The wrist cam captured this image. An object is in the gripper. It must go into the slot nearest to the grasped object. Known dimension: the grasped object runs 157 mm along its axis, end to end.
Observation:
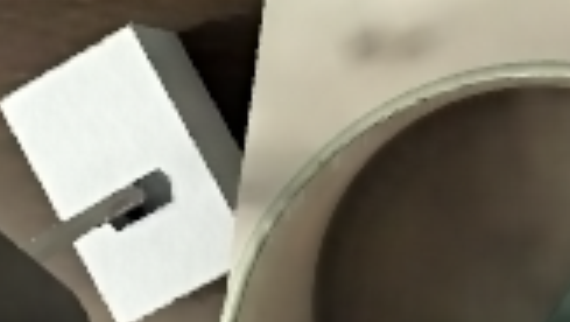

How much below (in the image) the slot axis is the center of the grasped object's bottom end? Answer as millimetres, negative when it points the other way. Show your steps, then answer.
Leading end at (116, 207), slot at (137, 200)
Gap along the axis ≈ 28.4 mm
Pushed straight in, it lands at (153, 197)
Its miss has a component of 3.0 px up in the image
Scale that way ≈ 6.18 px/mm
Offset = 3.0 / 6.18 = 0.5 mm
=> -0.5

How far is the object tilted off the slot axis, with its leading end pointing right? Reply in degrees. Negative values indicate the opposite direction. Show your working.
Leading end at (116, 207)
50 mm back along its center line: (44, 251)
If it were straight, that would be at (28, 230)
The difference has a component of 15.9 px right
At about 8.03 px/mm, that's 15.9 / 8.03 = 2.0 mm
Its rear end leans asin(2.0 / 50) = 2° that way, so its leading end points left
=> -2

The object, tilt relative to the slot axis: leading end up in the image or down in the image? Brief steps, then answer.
Leading end at (116, 207)
50 mm back along its center line: (44, 251)
If it were straight, that would be at (28, 230)
The difference has a component of 20.9 px down in the image
At about 8.29 px/mm, that's 20.9 / 8.29 = 2.5 mm
Its rear end leans asin(2.5 / 50) = 3° that way, so its leading end points up in the image
=> Up

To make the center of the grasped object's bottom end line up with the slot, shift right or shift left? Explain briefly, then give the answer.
Leading end at (116, 207), slot at (137, 200)
Gap along the axis ≈ 28.4 mm
Pushed straight in, it lands at (153, 197)
Its miss has a component of 16.6 px right
Scale that way ≈ 6.07 px/mm
Offset = 16.6 / 6.07 = 2.7 mm
=> Left
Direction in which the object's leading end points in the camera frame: [0.20, -0.11, 0.97]
